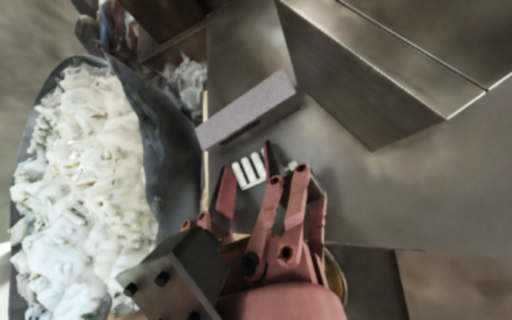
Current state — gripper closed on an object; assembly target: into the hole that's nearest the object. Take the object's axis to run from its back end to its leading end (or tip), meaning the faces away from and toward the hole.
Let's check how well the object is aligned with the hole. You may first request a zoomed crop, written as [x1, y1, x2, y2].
[180, 90, 290, 200]
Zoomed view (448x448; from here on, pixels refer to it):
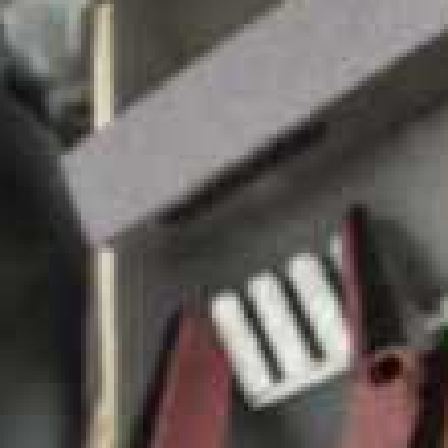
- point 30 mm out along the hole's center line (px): (287, 286)
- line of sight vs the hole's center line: 67°
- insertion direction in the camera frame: [-0.39, -0.90, 0.21]
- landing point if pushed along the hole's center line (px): (252, 204)
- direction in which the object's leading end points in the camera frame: [-0.40, -0.91, 0.15]
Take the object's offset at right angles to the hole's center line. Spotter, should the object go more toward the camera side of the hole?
Yes
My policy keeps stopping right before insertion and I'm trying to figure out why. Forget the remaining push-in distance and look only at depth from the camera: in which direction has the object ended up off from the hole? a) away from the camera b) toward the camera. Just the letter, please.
a
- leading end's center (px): (279, 268)
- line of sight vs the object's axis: 79°
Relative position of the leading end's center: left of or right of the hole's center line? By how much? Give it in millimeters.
0.1 mm right
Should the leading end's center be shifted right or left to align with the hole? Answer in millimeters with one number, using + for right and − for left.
-0.1
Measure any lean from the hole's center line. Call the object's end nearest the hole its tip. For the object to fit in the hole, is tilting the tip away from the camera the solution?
Yes
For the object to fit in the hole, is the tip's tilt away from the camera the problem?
No
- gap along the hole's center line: 20.0 mm
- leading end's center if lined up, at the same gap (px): (271, 249)
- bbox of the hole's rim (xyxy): [157, 124, 328, 225]
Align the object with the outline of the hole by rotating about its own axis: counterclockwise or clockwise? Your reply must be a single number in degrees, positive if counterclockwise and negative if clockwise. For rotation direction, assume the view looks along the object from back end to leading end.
-1
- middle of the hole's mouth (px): (241, 178)
